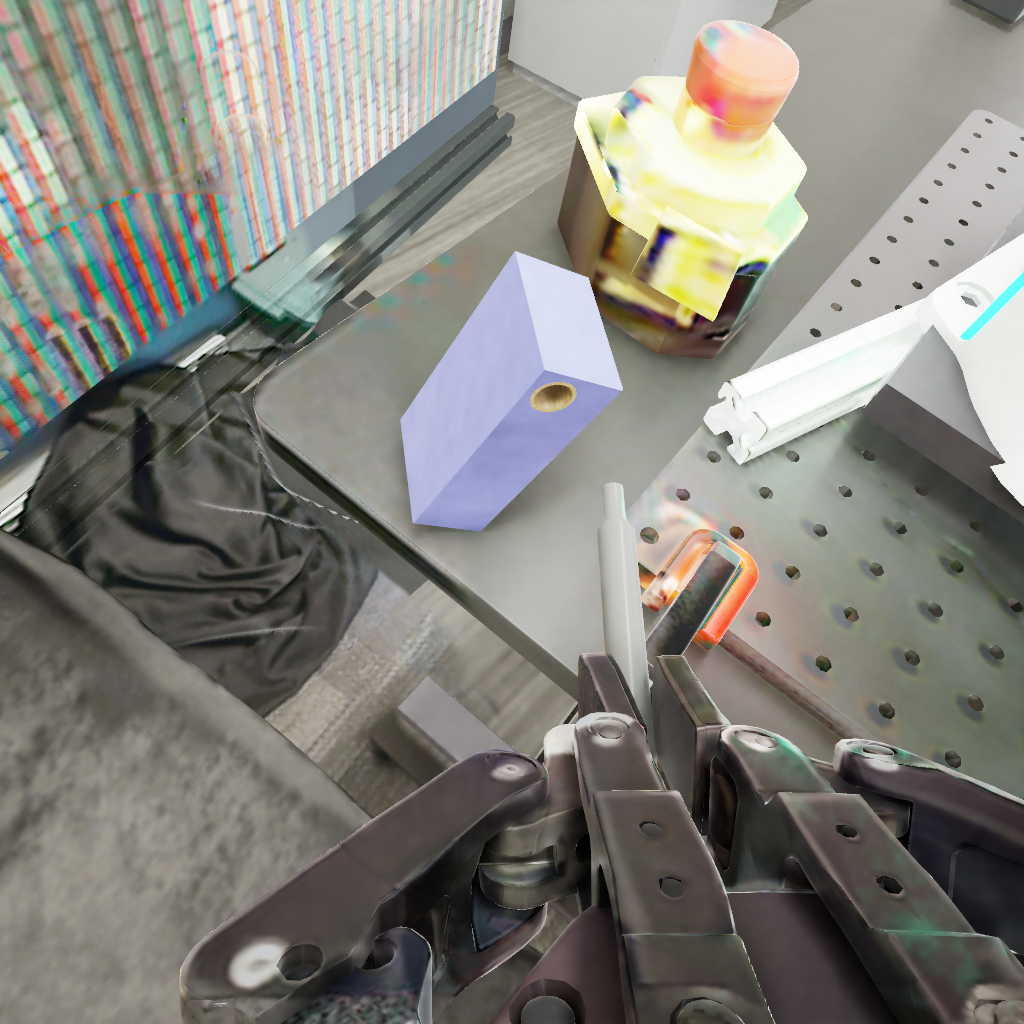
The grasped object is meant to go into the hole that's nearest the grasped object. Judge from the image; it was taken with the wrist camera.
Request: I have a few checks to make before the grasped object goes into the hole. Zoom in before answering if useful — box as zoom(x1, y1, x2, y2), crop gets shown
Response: zoom(460, 290, 790, 620)
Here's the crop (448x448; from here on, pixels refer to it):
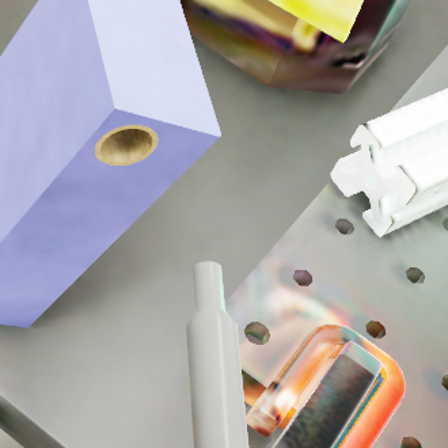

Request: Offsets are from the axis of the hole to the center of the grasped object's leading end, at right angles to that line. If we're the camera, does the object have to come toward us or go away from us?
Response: toward us

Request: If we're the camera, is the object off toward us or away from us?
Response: away from us

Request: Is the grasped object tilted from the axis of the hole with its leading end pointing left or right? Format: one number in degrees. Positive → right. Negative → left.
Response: +9

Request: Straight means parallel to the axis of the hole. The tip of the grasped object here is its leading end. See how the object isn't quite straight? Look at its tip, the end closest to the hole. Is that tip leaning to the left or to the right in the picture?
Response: Right

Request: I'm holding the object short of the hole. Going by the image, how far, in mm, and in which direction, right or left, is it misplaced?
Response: 9.5 mm, right

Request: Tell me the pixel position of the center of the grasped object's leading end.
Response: (206, 268)

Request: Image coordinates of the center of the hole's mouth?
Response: (126, 145)

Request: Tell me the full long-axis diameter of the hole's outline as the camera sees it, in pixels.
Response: 53

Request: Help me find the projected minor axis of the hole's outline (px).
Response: 32

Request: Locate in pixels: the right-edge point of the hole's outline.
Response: (152, 138)

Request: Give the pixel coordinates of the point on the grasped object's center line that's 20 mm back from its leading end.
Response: (213, 359)

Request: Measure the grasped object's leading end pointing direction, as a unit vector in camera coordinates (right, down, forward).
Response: [-0.01, -0.89, 0.45]

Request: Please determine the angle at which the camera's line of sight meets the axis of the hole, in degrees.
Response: 53

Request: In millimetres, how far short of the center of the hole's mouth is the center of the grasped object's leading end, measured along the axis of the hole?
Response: 32.7 mm

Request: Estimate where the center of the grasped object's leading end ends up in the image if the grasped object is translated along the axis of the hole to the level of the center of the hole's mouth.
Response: (171, 141)
